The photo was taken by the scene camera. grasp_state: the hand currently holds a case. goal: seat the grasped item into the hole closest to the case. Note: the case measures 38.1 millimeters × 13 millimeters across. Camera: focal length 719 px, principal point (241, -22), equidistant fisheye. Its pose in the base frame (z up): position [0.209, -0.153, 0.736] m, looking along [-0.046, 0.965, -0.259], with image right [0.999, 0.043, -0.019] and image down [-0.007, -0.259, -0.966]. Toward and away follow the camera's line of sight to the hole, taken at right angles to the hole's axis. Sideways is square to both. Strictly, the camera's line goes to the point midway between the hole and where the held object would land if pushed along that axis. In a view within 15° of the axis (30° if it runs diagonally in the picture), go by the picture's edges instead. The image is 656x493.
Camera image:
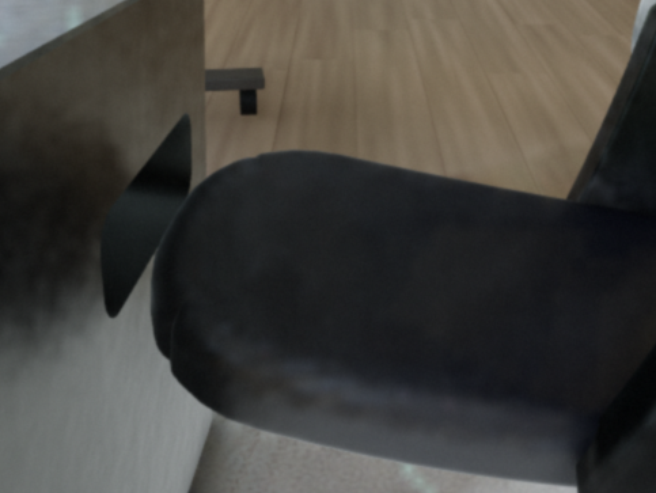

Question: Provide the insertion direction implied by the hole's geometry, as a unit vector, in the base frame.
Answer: [-0.99, 0.14, 0.00]
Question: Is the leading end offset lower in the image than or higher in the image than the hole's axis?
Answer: lower
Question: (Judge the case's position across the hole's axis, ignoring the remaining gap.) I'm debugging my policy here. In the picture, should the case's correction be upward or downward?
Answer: Upward
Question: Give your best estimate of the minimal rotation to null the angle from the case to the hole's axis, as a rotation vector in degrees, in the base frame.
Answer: [-1, -8, 5]
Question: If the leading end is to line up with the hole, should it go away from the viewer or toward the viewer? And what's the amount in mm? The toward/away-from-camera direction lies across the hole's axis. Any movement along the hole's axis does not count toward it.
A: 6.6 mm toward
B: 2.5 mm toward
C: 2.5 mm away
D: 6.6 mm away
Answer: D
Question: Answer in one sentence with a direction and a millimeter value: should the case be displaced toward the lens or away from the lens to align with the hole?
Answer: It should be displaced 6.6 mm away from the lens.
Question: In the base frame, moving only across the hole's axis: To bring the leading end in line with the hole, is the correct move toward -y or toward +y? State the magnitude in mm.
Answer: 8.1 mm +y
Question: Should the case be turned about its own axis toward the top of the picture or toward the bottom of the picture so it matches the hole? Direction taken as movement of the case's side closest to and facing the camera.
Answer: up
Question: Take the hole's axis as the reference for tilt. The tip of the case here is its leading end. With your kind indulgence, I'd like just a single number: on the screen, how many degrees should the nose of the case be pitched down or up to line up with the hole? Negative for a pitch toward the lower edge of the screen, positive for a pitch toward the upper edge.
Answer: -10°
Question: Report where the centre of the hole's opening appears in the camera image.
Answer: (154, 202)
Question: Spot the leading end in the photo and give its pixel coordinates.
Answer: (168, 243)
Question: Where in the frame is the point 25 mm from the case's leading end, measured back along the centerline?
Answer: (376, 297)
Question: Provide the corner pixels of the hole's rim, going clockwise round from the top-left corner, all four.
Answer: (190, 105), (192, 188), (107, 331), (97, 224)
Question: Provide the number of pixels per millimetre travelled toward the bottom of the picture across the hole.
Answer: 7.6
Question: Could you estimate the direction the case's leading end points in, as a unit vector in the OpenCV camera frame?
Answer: [-0.96, -0.19, 0.22]
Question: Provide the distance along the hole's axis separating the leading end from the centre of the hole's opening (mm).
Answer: 4.1
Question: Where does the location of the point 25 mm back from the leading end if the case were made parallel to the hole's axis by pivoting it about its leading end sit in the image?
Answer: (382, 260)
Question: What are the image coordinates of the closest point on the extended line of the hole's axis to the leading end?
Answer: (185, 206)
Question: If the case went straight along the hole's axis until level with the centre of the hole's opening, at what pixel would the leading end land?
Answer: (135, 239)
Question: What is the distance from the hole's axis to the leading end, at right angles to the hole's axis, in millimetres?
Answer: 8.2
